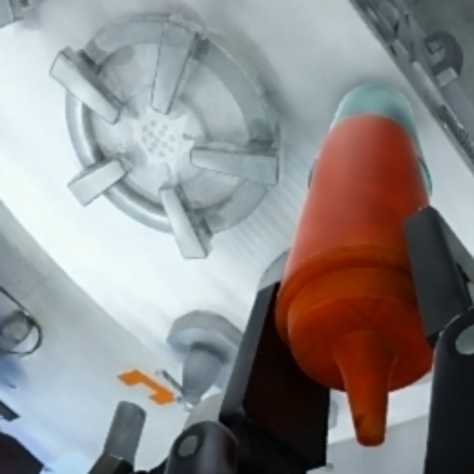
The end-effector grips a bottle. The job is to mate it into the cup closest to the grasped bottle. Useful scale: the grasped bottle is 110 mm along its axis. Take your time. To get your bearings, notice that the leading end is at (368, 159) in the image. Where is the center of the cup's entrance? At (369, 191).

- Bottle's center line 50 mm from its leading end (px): (366, 234)
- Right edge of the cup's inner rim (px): (428, 195)
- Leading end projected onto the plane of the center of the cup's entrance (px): (369, 151)

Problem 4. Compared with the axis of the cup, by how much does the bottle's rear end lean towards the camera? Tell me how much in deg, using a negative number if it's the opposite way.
6

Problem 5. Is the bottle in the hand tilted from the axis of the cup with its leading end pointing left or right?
Left

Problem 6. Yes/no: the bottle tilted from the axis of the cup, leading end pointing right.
No

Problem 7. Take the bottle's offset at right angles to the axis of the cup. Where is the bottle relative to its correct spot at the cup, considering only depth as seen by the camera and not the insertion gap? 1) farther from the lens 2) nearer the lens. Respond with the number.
2
